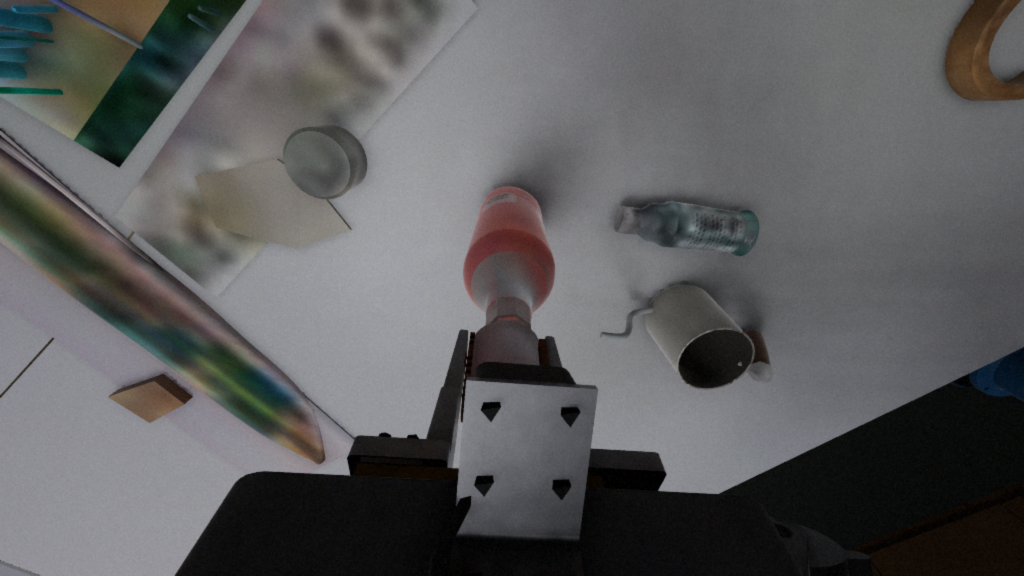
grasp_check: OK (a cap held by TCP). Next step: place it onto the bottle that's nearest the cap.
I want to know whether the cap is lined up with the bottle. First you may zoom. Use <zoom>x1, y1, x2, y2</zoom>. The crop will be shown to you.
<zoom>450, 290, 560, 400</zoom>
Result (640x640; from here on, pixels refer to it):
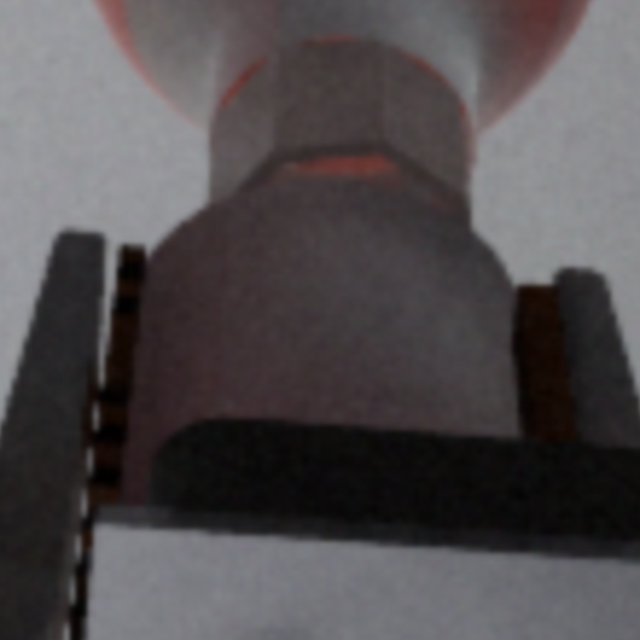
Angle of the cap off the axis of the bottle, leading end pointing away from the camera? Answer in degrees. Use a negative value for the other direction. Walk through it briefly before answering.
If it were straight, the cap would be seen about 35° from end-on
It's seen about 43° from end-on
Its tail end leans 43 - 35 = 8° away from the camera, so its leading end points towards the camera
Final answer: -8
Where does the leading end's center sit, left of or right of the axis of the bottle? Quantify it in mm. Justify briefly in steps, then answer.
Leading end at (323, 334), bottle at (342, 257)
Gap along the axis ≈ 15.3 mm
Pushed straight on, it lands at (323, 230)
Its miss has a component of 18.3 px left
Scale that way ≈ 11.64 px/mm
Offset = 18.3 / 11.64 = 1.6 mm
Final answer: left, 1.6 mm
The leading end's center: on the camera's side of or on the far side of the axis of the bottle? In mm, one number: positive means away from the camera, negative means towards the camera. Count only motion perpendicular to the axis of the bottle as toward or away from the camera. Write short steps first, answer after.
Leading end at (323, 334), bottle at (342, 257)
Gap along the axis ≈ 15.3 mm
Pushed straight on, it lands at (323, 230)
Its miss has a component of 27.8 px towards the camera
Scale that way ≈ 9.84 px/mm
Offset = 27.8 / 9.84 = 2.8 mm
Final answer: -2.8
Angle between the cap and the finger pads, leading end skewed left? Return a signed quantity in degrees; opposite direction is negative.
0
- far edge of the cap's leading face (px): (323, 475)
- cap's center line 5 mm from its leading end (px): (322, 379)
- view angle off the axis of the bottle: 33°
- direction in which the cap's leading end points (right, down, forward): [-0.01, -0.56, 0.83]
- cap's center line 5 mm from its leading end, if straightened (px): (322, 372)
